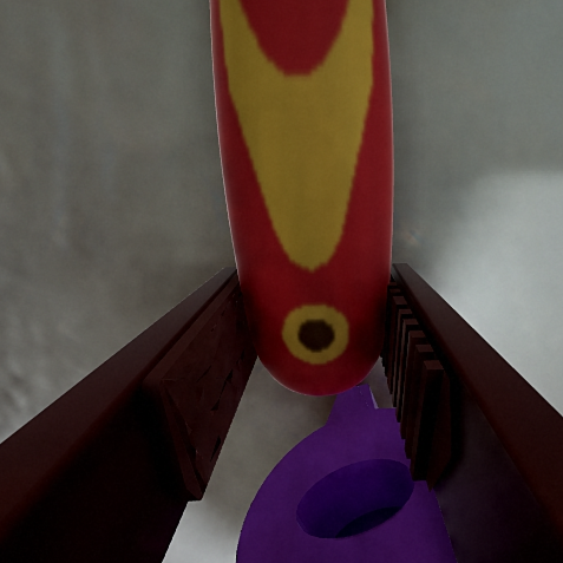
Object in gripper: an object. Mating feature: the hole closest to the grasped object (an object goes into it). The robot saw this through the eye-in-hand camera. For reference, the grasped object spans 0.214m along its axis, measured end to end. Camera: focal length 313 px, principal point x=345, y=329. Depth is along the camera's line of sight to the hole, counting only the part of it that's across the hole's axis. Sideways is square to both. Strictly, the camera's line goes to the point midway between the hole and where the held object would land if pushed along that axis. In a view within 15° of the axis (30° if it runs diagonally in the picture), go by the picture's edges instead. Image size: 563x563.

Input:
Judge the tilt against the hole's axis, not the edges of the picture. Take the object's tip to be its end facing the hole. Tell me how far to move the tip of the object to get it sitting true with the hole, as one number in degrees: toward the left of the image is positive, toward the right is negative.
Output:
-19°
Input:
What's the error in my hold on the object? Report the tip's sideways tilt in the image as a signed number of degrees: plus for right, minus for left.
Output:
-19°
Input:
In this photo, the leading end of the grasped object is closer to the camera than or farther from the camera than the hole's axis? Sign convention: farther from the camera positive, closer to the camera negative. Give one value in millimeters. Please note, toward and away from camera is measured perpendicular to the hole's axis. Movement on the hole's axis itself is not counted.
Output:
7.1
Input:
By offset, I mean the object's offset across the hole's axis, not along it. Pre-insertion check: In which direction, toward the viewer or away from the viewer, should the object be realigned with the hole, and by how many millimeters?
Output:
Toward the viewer, 7.1 mm
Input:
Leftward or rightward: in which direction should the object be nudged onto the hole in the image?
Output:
Leftward
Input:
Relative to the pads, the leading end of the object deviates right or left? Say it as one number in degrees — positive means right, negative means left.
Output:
1
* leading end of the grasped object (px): x=322, y=391
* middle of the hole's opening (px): x=353, y=495
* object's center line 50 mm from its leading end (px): x=308, y=163
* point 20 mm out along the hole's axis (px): x=323, y=438
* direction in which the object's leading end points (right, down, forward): [0.03, 0.93, 0.38]
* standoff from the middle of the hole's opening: 26.9 mm
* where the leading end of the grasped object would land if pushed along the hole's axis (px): x=360, y=466
